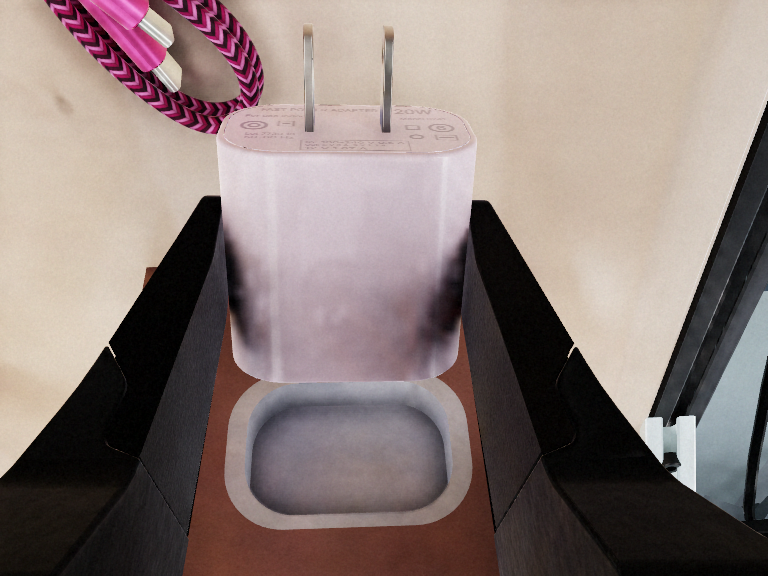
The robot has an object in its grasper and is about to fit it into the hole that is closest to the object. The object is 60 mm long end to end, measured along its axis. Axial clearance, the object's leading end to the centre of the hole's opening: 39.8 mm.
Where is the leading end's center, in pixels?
(346, 341)

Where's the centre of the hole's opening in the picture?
(348, 444)

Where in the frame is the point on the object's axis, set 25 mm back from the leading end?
(346, 224)

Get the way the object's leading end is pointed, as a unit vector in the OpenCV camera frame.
[-0.03, 0.88, 0.48]

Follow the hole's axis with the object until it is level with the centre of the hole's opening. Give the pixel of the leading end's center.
(347, 435)

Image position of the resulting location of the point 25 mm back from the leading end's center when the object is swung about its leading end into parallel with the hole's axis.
(344, 259)

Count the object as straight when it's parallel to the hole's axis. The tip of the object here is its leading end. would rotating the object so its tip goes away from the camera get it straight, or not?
yes

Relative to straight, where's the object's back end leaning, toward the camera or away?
It's leaning away from the camera.

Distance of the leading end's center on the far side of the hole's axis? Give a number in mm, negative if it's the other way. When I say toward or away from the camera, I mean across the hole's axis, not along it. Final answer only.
2

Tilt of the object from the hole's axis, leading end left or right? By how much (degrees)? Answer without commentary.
1° left
